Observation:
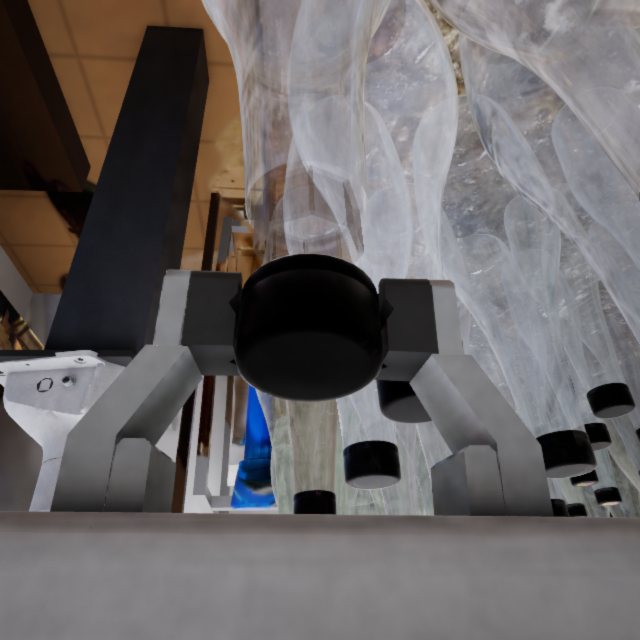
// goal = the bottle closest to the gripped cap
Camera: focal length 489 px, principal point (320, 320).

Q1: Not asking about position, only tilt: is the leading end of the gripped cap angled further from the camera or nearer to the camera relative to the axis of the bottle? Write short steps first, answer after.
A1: If it were straight, the gripped cap would be seen about 54° from end-on
It's seen about 50° from end-on
Its back end leans 54 - 50 = 4° nearer to the camera, so its leading end points further from the camera
Answer: Further
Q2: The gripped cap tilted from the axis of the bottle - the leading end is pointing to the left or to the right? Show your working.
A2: Leading end at (309, 301)
10 mm back along its center line: (309, 338)
If it were straight, that would be at (310, 339)
The difference has a component of 1.3 px to the left
At about 4.77 px/mm, that's 1.3 / 4.77 = 0.3 mm
Its back end leans asin(0.3 / 10) = 2° that way, so its leading end points to the right
Answer: Right
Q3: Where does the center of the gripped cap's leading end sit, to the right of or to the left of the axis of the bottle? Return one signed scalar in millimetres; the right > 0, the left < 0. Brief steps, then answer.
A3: Leading end at (309, 301), bottle at (309, 251)
Gap along the axis ≈ 9.5 mm
Pushed straight on, it lands at (308, 268)
Its miss has a component of 1.3 px to the left
Scale that way ≈ 4.4 px/mm
Offset = 1.3 / 4.4 = 0.3 mm
Answer: -0.3
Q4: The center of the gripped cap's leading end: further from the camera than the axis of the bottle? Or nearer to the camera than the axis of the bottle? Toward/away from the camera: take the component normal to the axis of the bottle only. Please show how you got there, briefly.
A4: Leading end at (309, 301), bottle at (309, 251)
Gap along the axis ≈ 9.5 mm
Pushed straight on, it lands at (308, 268)
Its miss has a component of 17.6 px further from the camera
Scale that way ≈ 2.9 px/mm
Offset = 17.6 / 2.9 = 6.1 mm
Answer: Further
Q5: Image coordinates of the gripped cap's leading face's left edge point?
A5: (241, 302)
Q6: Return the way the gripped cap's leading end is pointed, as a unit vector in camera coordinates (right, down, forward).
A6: [-0.01, -0.79, 0.62]
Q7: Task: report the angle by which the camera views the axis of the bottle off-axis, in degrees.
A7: 48
